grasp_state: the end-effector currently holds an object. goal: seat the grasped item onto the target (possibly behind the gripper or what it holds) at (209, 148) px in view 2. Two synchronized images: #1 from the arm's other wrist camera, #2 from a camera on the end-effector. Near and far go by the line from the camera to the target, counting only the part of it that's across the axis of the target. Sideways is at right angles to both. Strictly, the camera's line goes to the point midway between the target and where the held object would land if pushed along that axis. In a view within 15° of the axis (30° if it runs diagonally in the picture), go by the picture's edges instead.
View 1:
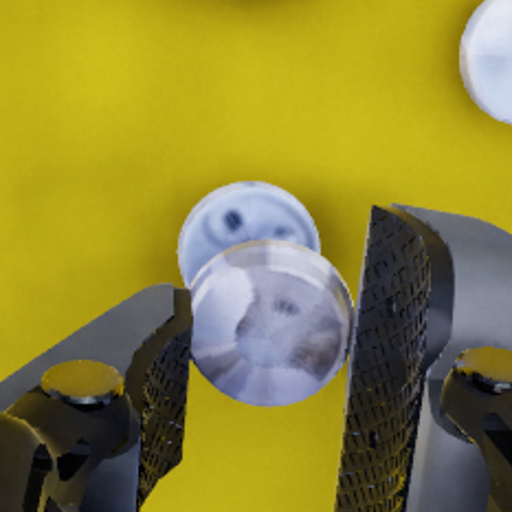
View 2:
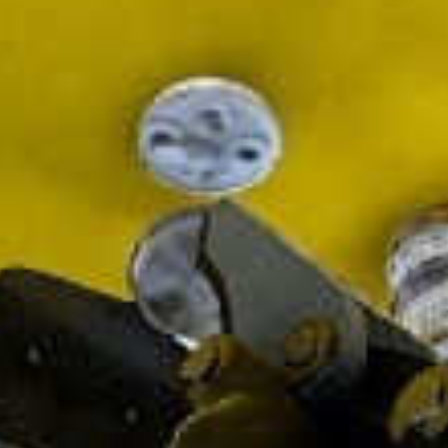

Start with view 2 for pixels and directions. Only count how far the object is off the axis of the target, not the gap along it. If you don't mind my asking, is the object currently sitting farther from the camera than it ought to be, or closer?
closer
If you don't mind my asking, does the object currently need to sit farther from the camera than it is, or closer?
farther
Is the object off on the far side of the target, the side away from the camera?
No
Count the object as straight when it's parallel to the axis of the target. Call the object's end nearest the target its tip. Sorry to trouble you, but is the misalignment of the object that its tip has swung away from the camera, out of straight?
Yes
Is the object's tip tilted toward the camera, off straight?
No.
